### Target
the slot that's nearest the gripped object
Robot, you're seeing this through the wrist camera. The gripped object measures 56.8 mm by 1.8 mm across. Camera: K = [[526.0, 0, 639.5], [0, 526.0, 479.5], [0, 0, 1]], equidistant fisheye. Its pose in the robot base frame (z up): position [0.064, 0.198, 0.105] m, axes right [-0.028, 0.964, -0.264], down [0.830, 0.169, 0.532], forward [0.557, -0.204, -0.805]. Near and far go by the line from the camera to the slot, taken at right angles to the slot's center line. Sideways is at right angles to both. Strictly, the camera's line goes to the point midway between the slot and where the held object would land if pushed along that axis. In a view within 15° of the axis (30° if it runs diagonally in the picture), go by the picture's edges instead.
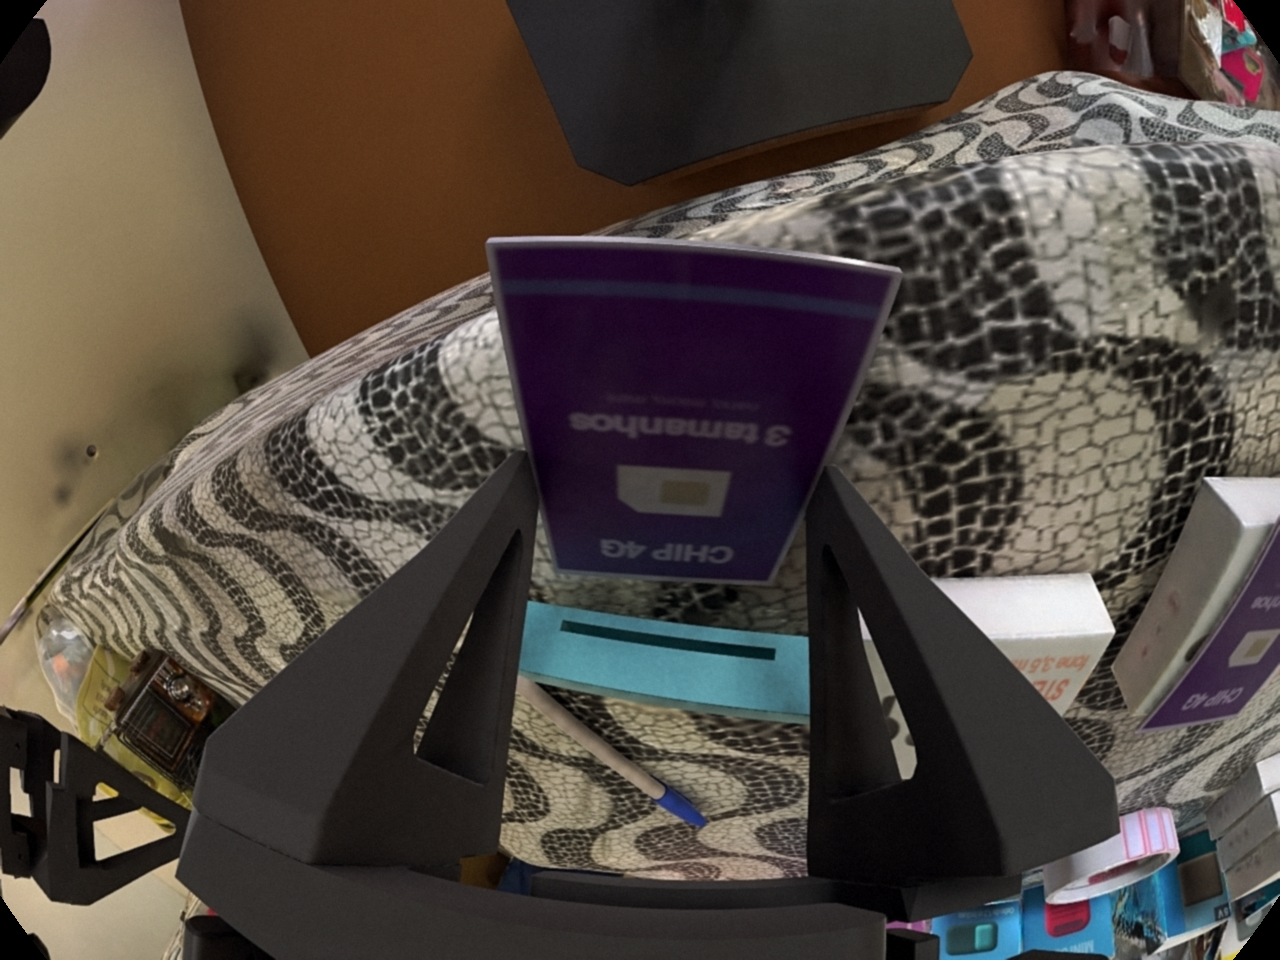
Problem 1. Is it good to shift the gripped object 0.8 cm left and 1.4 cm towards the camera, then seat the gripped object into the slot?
Not yet. Tilt the gripped object's tail end 14 degrees left, pivoting on its leading end. Twist it 8 degrees clockwise, as seen from its tail end. Then make that move, and push it straight in.

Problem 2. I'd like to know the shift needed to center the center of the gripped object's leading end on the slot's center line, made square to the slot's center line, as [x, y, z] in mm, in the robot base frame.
[6.7, 2.8, 13.7]

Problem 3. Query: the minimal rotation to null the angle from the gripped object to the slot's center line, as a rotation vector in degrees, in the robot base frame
[4, 9, 9]

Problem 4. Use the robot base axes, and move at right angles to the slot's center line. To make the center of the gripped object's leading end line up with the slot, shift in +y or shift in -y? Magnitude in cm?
0.3 cm +y

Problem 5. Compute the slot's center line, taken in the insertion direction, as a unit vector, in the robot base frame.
[0.89, 0.10, -0.45]
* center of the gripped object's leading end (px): (663, 577)
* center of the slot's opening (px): (663, 641)
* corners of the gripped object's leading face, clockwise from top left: (556, 567), (769, 579), (770, 585), (555, 573)
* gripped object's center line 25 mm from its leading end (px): (669, 526)
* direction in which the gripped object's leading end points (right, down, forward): [-0.02, 0.61, 0.79]
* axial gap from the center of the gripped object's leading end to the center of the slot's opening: 0.6 cm
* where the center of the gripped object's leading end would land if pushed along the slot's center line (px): (667, 586)
